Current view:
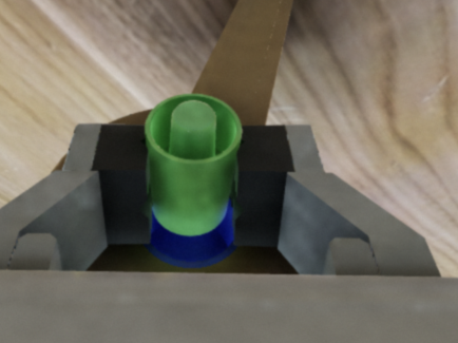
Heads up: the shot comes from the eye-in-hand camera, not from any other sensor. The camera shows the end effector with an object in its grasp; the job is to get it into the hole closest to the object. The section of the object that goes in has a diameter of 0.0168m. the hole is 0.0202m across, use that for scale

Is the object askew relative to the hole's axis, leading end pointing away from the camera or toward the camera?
toward

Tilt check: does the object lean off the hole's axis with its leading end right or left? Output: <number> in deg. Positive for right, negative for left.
1

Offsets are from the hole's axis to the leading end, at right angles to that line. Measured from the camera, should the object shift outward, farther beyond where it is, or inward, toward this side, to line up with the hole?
Inward

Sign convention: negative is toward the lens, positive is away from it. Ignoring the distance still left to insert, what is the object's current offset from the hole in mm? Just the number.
2.4

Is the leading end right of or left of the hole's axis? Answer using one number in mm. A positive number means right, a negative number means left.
-0.4

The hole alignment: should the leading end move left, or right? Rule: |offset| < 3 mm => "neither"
neither

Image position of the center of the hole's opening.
x=189, y=218

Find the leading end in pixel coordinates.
x=189, y=204

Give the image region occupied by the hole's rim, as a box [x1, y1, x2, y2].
[141, 179, 238, 261]

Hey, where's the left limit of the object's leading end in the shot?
x=151, y=201

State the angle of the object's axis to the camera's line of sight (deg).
36

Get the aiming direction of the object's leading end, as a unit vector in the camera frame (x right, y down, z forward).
[0.00, 0.64, 0.77]

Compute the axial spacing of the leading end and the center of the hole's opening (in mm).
1.4

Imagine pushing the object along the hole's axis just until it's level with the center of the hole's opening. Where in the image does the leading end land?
x=188, y=208
